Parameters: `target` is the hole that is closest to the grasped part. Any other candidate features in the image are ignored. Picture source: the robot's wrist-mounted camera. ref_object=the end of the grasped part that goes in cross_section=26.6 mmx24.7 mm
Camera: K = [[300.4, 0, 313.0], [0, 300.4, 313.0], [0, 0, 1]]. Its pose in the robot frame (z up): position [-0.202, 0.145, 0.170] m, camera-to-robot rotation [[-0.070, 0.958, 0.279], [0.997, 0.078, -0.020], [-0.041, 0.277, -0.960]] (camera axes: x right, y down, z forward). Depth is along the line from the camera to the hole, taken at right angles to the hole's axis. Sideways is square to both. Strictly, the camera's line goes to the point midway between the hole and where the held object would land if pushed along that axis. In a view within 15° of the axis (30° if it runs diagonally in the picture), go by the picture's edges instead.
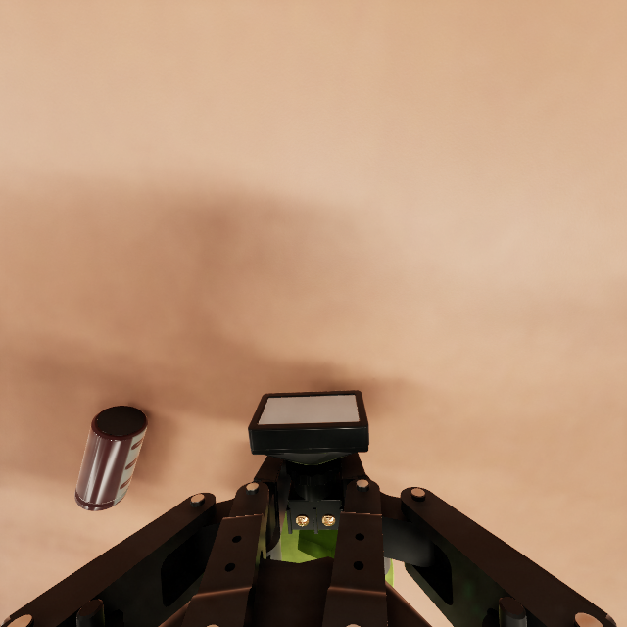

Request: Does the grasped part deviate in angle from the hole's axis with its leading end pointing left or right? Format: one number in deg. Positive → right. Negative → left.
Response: 26
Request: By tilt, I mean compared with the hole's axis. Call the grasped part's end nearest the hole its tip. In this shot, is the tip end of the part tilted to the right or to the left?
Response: It's tilted to the right.
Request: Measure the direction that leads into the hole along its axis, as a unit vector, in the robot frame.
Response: [0.94, -0.33, 0.00]
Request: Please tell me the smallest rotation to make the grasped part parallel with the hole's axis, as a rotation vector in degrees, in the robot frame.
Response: [1, 4, -27]
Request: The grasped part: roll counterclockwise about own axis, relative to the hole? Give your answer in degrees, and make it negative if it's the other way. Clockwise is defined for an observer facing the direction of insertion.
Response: -1
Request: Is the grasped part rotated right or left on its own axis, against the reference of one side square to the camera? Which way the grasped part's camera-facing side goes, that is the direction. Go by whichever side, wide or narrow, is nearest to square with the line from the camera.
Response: left
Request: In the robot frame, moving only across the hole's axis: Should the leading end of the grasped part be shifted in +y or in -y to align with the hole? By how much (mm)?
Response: 8.3 mm +y
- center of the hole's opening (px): (325, 533)
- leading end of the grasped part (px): (317, 513)
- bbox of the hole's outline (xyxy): [297, 501, 353, 571]
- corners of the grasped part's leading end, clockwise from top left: (294, 495), (342, 494), (344, 534), (288, 534)
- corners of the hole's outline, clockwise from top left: (302, 501), (349, 519), (353, 571), (297, 551)
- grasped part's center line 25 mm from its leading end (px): (314, 470)
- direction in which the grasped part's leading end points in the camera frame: [0.06, 0.98, 0.21]
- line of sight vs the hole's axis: 44°
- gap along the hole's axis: 9.5 mm
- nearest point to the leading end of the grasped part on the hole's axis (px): (333, 520)
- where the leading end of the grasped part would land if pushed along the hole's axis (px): (310, 526)
